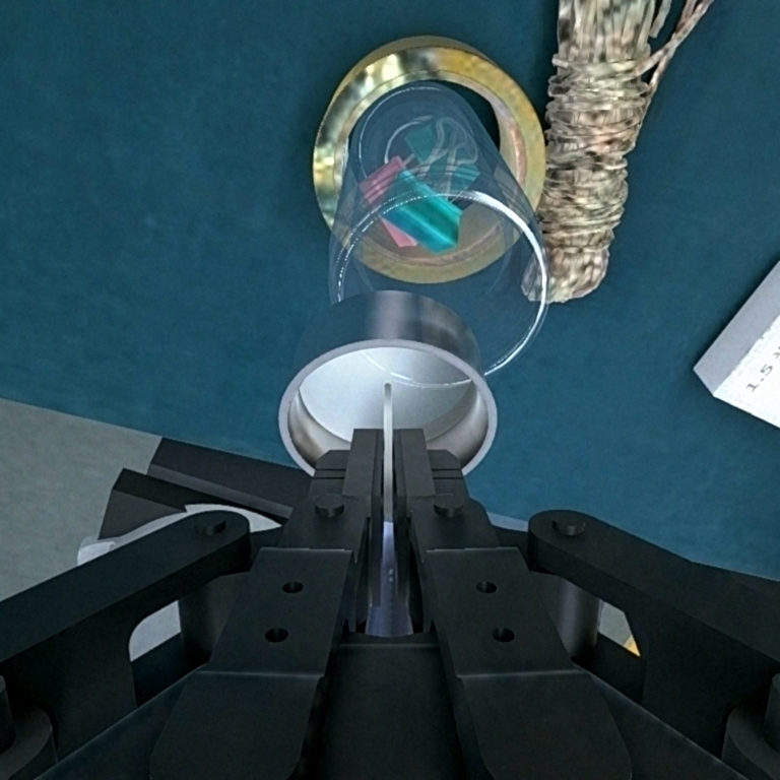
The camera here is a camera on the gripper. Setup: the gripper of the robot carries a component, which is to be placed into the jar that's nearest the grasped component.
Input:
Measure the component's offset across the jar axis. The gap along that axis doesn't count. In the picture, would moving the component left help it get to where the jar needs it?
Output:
No
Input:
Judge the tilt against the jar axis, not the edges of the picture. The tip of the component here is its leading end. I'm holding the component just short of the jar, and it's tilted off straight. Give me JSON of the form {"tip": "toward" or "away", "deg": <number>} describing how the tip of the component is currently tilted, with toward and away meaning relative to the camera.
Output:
{"tip": "toward", "deg": 10}
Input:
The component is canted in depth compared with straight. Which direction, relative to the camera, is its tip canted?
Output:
Toward the camera
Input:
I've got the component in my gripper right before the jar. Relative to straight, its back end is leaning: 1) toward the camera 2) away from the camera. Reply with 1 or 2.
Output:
2
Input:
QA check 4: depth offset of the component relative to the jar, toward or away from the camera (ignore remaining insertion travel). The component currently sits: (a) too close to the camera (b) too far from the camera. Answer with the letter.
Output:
b
